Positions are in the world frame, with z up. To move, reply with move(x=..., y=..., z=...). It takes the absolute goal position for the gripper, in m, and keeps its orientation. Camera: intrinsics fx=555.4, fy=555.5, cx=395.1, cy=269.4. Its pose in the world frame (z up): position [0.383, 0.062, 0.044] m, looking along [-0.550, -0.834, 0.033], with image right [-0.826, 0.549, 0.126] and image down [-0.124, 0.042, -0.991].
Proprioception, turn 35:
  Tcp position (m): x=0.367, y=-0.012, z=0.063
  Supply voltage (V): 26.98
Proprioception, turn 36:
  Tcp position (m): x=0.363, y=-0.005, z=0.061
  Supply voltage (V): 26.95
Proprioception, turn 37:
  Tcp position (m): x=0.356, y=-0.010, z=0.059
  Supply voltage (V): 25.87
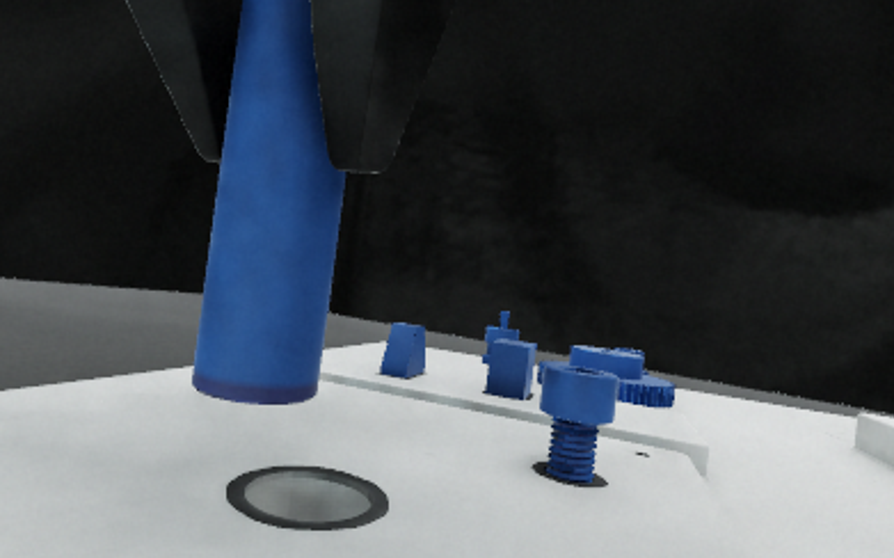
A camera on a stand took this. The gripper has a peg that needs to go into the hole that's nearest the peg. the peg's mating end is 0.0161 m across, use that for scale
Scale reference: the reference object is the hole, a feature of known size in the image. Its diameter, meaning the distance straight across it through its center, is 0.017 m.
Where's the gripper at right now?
x=0.356, y=-0.010, z=0.059
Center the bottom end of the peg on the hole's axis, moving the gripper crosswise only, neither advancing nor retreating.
move(x=0.347, y=-0.008, z=0.059)
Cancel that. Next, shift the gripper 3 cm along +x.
move(x=0.386, y=-0.010, z=0.059)
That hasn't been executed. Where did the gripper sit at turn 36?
x=0.363, y=-0.005, z=0.061
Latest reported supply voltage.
25.87 V
